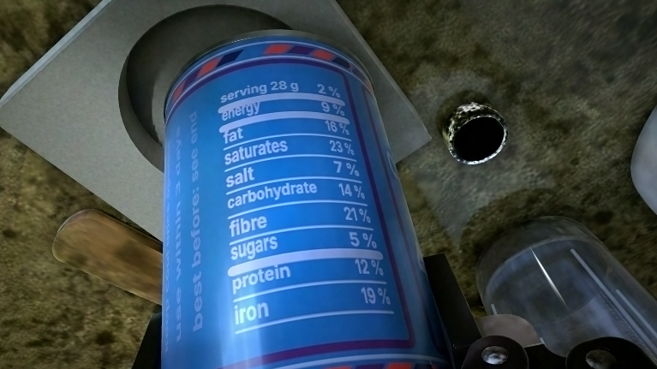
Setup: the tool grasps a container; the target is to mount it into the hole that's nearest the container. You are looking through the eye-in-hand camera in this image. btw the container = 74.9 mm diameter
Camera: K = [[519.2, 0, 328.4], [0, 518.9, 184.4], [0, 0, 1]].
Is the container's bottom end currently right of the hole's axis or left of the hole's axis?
Right
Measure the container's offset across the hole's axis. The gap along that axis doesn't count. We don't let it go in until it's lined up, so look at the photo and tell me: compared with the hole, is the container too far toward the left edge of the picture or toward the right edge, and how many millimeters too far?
Toward the right edge, 16.1 mm
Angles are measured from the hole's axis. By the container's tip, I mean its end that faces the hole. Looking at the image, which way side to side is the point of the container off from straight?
Left
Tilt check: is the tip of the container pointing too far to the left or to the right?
left
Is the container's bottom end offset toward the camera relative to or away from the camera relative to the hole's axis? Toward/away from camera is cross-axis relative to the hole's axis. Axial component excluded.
Toward
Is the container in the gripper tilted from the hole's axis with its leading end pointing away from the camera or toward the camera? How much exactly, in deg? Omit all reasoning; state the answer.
Toward, 18.6 deg
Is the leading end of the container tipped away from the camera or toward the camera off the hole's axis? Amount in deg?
Toward, 18.6 deg
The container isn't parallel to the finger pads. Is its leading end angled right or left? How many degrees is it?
Left, 0.8 deg
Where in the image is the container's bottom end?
(272, 113)
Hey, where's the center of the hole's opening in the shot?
(228, 109)
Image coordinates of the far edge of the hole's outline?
(231, 193)
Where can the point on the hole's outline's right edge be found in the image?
(331, 111)
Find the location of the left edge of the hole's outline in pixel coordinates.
(119, 108)
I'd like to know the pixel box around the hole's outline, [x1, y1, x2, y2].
[119, 4, 331, 193]
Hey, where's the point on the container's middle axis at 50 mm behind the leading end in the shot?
(289, 233)
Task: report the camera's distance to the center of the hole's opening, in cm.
20.4 cm
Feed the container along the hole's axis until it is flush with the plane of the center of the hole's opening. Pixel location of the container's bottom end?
(271, 97)
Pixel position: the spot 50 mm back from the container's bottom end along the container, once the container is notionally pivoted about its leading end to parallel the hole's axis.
(279, 198)
